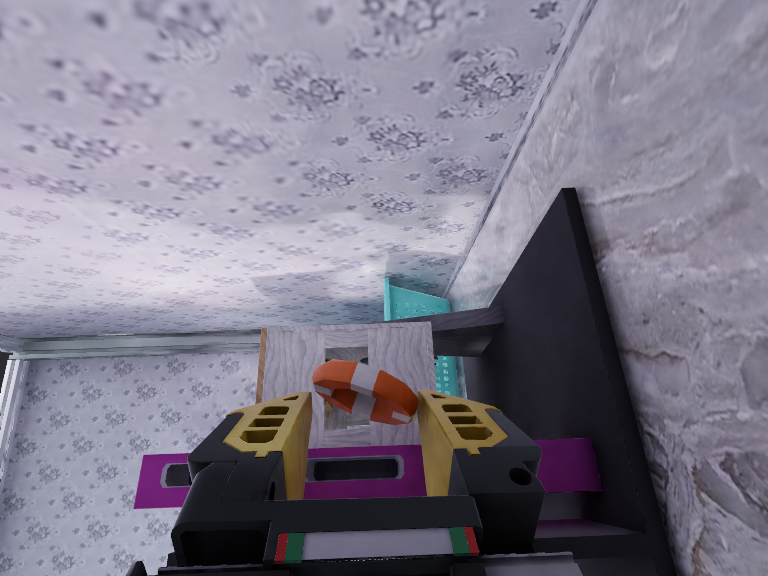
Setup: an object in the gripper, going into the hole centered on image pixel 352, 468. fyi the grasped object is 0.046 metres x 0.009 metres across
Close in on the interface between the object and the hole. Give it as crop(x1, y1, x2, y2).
crop(300, 310, 480, 490)
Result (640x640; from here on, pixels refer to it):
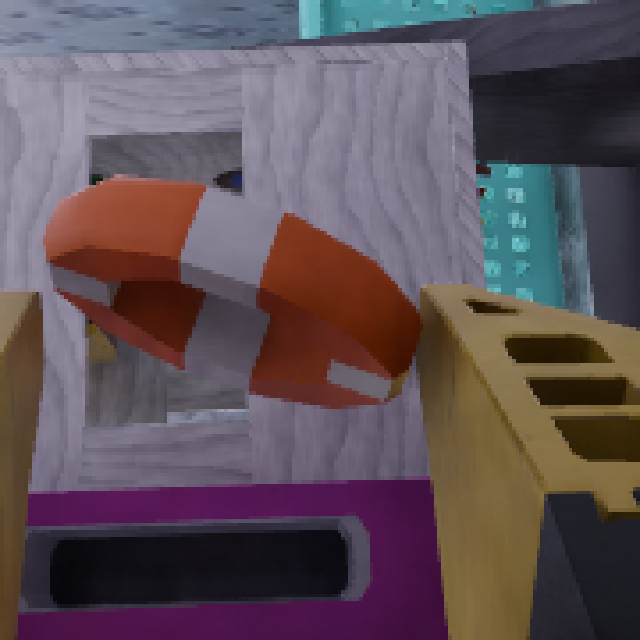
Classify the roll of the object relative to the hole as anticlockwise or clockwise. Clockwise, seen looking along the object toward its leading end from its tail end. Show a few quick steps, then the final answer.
Across its leading end, its midline runs from (166, 331) to (289, 373)
Matched to the hole, that would run from (162, 353) to (292, 350)
So it's rolled about 20° clockwise
Answer: Clockwise
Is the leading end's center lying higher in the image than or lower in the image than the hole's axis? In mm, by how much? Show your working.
Leading end at (227, 352), hole at (186, 563)
Gap along the axis ≈ 23.3 mm
Pushed straight in, it lands at (235, 376)
Its miss has a component of 186.7 px toward the top of the picture
Scale that way ≈ 7.31 px/mm
Offset = 186.7 / 7.31 = 25.5 mm
Answer: Higher, 25.5 mm
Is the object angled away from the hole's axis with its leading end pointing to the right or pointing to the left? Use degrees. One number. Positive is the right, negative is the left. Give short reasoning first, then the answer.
Leading end at (227, 352)
30 mm back along its center line: (230, 279)
If it were straight, that would be at (215, 312)
The difference has a component of 14.5 px to the right
At about 8.53 px/mm, that's 14.5 / 8.53 = 1.7 mm
Its tail end leans asin(1.7 / 30) = 3° that way, so its leading end points to the left
Answer: -3
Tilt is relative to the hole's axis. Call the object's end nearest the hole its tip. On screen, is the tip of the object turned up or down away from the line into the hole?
down
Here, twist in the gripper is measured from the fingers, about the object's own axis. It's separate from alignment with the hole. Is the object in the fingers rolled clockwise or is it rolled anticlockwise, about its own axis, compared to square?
Clockwise
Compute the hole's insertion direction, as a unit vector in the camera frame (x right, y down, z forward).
[0.01, 0.41, 0.91]
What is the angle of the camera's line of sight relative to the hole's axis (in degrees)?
4°
